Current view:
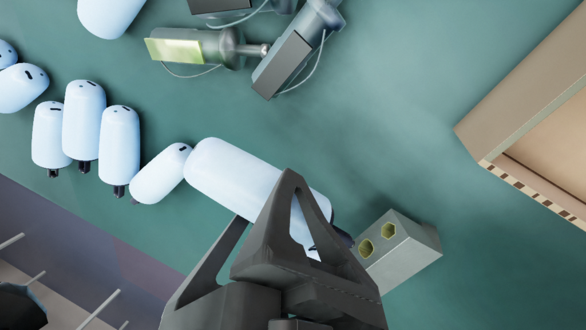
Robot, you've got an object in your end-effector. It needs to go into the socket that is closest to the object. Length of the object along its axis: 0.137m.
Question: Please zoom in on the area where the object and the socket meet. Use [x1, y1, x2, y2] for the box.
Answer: [320, 200, 420, 300]
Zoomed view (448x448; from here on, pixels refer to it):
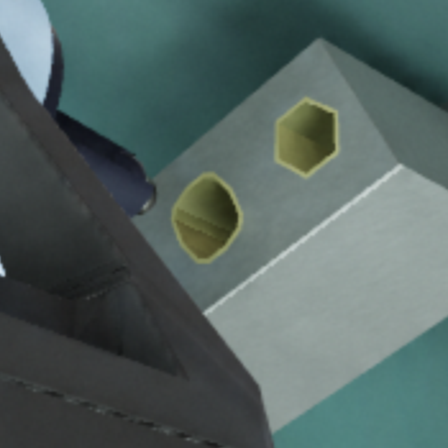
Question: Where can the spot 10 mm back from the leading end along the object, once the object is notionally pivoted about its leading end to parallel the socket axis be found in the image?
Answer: [109, 182]
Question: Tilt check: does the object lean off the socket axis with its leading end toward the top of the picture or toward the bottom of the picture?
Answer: Down
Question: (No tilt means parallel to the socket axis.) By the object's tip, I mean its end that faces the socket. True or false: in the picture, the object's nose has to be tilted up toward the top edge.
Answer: True
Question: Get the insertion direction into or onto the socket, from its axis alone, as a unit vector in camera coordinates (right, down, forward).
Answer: [0.80, 0.45, 0.40]
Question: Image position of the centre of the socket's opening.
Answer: [205, 217]
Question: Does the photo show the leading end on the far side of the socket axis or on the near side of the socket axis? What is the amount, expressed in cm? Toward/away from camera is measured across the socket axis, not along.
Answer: 0.21 cm to the far side
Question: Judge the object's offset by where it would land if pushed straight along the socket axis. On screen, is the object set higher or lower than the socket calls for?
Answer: lower
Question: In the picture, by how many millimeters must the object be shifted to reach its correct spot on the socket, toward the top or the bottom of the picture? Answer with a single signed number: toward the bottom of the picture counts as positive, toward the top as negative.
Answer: -1.4 mm
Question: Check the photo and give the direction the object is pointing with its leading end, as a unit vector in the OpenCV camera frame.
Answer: [0.77, 0.51, 0.39]
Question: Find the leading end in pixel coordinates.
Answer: [149, 200]
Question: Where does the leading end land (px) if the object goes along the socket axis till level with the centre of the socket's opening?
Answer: [194, 221]
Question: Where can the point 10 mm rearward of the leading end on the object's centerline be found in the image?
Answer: [110, 178]
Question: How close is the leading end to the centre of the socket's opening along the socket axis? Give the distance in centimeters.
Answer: 1.17 cm
